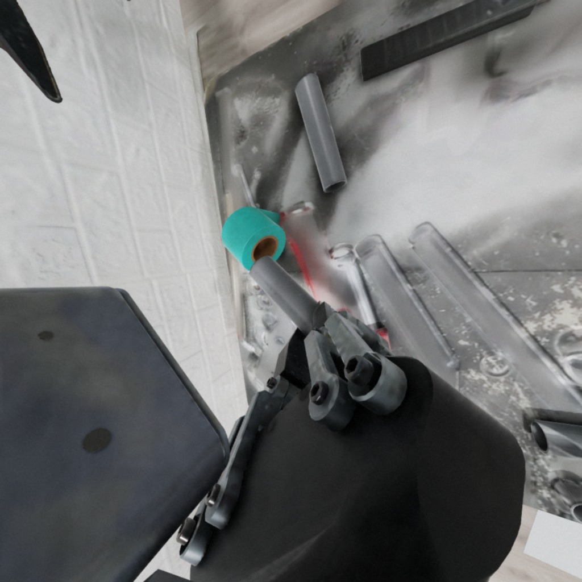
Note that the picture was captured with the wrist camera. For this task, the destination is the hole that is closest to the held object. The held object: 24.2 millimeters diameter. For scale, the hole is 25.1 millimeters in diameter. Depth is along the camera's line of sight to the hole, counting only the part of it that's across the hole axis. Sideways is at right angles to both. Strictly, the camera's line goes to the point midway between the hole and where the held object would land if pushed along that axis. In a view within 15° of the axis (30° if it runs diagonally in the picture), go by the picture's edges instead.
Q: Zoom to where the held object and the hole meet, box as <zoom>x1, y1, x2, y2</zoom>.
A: <zoom>200, 210, 320, 330</zoom>
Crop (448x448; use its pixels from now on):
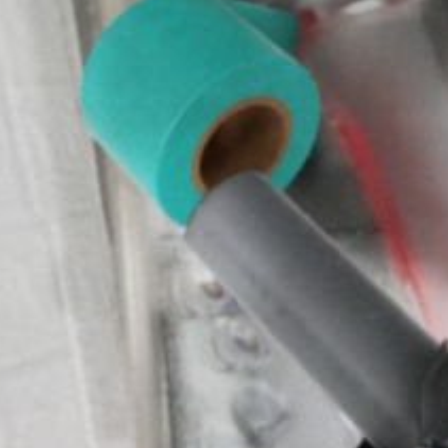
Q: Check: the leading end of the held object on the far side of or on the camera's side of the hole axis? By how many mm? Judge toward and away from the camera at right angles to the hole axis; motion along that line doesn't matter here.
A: Camera's side, 4.4 mm
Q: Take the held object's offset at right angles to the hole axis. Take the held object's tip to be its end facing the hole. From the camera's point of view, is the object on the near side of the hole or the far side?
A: The near side.
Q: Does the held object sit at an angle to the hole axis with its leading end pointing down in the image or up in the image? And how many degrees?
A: Up, 0.2 degrees
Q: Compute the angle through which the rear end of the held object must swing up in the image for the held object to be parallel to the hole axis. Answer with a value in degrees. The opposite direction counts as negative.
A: 0.2
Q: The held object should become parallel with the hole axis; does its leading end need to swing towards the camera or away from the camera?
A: Away
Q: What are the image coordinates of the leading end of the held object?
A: (228, 214)
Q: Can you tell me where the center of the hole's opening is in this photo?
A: (243, 150)
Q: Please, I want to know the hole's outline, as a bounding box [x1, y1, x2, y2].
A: [199, 104, 284, 193]
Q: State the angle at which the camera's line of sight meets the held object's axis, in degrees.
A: 58.0 degrees
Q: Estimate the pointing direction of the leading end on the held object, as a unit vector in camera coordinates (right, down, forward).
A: [-0.66, -0.66, 0.37]
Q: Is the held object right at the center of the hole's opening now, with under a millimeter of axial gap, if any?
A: No
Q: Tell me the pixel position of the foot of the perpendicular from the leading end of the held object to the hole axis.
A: (276, 181)
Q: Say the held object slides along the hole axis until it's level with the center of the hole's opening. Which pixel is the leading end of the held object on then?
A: (196, 181)
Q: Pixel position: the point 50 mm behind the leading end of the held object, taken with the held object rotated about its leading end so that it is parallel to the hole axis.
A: (372, 358)
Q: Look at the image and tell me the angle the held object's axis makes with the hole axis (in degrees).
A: 4.0 degrees
